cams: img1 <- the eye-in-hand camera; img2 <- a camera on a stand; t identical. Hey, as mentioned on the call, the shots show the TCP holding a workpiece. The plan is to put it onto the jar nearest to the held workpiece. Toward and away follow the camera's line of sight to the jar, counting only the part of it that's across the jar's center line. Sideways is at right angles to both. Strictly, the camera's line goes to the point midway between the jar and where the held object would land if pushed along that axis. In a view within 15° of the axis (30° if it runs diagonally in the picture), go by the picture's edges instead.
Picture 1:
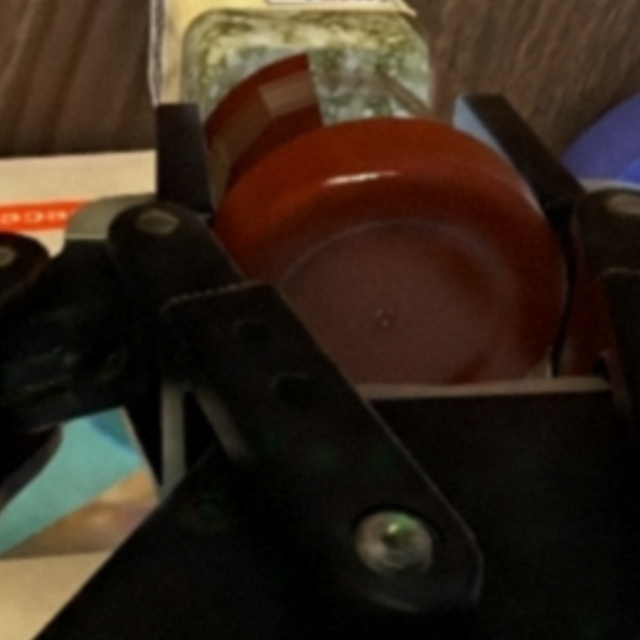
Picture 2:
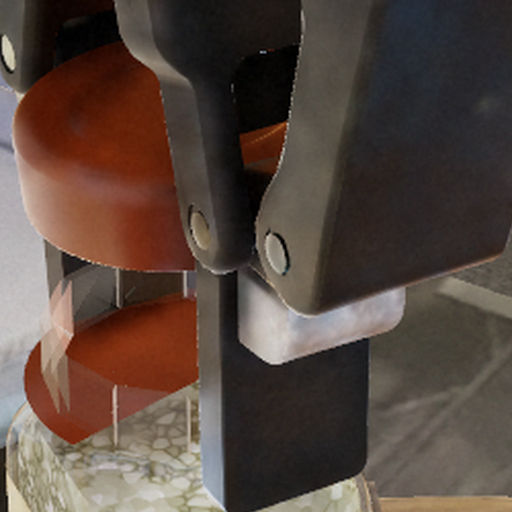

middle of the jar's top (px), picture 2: [186, 316]
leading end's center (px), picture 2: [195, 183]
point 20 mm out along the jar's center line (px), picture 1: [373, 277]
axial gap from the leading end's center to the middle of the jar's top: 0.0199 m
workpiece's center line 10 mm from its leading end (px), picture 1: [382, 312]
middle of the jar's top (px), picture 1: [337, 207]

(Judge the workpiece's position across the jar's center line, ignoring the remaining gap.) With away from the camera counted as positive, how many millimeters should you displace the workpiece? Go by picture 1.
2.1 mm

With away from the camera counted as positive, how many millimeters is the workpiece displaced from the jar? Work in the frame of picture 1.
-2.1 mm

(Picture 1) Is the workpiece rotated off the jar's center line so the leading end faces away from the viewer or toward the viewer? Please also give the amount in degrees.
3.0° toward

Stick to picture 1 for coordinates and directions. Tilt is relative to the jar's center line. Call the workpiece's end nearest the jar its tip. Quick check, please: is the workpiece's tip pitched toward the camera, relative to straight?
Yes
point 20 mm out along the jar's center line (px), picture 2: [185, 188]
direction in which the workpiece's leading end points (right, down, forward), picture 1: [-0.04, -0.51, 0.86]
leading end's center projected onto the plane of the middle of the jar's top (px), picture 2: [196, 309]
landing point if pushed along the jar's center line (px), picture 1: [332, 196]
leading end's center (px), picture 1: [367, 264]

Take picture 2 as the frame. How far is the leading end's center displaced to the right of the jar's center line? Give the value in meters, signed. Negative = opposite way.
0.0014

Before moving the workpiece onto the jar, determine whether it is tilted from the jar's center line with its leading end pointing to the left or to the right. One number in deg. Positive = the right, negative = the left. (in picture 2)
6.1

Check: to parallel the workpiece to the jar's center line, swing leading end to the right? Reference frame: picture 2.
no

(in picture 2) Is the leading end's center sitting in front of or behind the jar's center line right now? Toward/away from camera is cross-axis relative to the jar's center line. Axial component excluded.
behind
